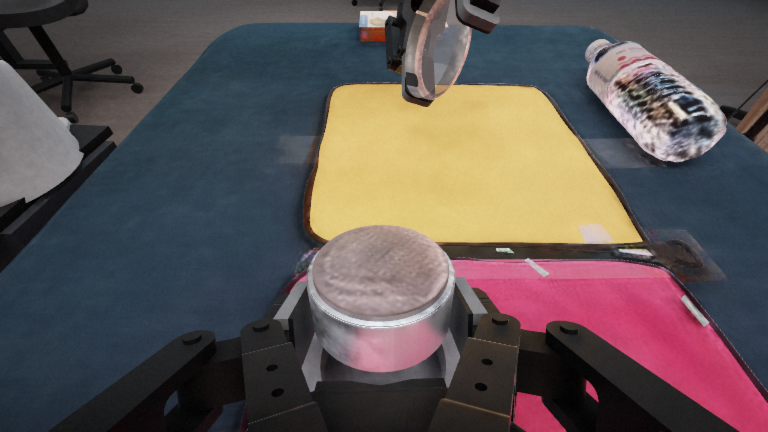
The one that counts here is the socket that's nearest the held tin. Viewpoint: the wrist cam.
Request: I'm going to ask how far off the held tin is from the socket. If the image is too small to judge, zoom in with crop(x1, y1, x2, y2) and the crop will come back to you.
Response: crop(220, 132, 520, 432)
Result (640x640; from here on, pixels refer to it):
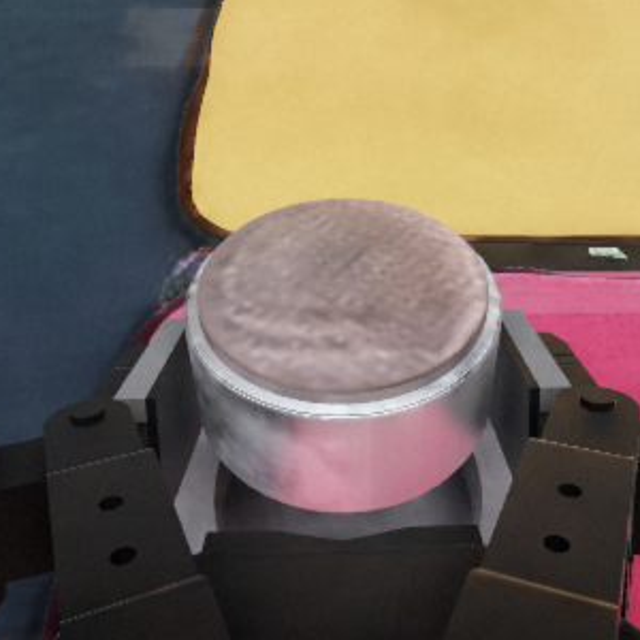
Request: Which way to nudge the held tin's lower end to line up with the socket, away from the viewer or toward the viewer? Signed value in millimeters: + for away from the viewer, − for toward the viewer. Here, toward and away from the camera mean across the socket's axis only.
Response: -5.0
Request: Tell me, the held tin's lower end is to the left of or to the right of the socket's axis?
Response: Left
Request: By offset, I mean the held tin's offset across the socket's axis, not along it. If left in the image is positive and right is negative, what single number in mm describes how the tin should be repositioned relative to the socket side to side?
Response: -0.8 mm
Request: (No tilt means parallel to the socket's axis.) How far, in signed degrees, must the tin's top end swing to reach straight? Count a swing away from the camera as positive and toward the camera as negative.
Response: -13.5°
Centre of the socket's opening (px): [348, 483]
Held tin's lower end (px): [344, 382]
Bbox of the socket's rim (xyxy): [214, 365, 482, 636]
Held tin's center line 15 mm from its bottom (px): [343, 328]
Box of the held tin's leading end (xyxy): [199, 288, 489, 514]
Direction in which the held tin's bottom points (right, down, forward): [0.01, 0.84, 0.54]
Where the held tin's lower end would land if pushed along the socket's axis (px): [344, 462]
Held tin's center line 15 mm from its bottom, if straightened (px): [344, 343]
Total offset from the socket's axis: 5.1 mm
